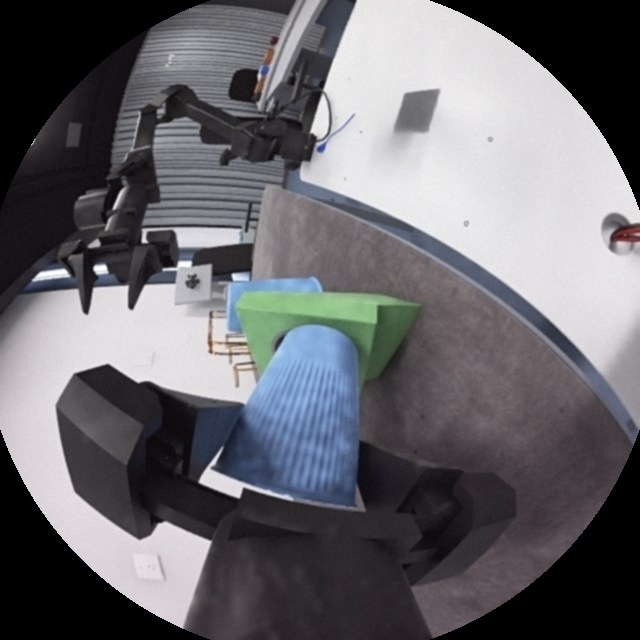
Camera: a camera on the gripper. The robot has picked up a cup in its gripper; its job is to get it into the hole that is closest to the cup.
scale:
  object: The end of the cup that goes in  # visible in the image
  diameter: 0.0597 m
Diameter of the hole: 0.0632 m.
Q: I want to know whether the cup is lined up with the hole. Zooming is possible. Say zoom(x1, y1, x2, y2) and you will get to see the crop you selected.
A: zoom(140, 200, 490, 550)
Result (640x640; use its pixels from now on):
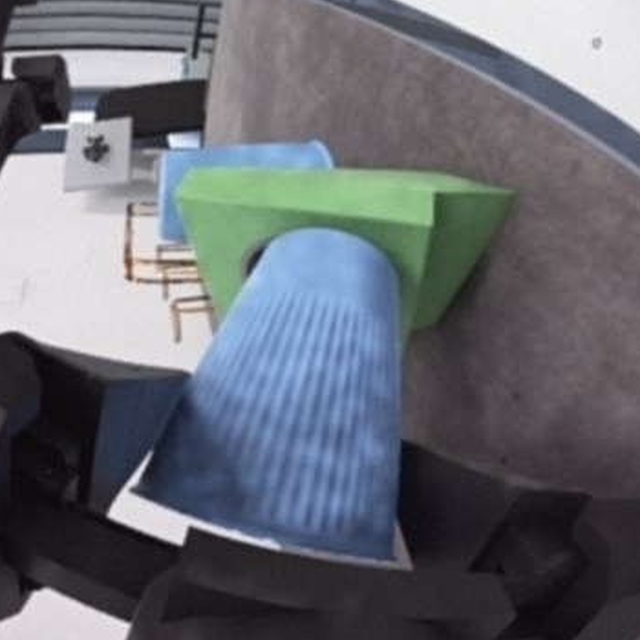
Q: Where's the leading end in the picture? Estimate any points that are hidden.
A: x=329, y=274
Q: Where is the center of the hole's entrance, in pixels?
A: x=310, y=287
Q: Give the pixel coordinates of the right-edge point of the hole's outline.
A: x=374, y=304
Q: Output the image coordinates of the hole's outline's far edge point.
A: x=302, y=320
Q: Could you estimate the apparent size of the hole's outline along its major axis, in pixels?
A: 134 px
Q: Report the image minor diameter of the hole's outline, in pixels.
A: 77 px
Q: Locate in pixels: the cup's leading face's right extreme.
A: x=394, y=291
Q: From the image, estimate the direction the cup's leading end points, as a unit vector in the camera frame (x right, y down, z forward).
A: [0.20, -0.69, 0.70]
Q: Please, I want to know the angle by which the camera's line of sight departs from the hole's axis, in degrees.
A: 55°
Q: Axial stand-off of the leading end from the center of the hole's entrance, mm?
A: 6.7 mm
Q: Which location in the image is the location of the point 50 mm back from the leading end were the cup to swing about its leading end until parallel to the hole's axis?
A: x=301, y=382
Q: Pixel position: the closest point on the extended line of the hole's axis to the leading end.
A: x=307, y=298
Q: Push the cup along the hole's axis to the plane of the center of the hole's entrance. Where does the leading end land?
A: x=332, y=262
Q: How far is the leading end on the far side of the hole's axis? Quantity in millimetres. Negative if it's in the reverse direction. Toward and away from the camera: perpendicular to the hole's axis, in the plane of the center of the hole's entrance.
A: -22.4
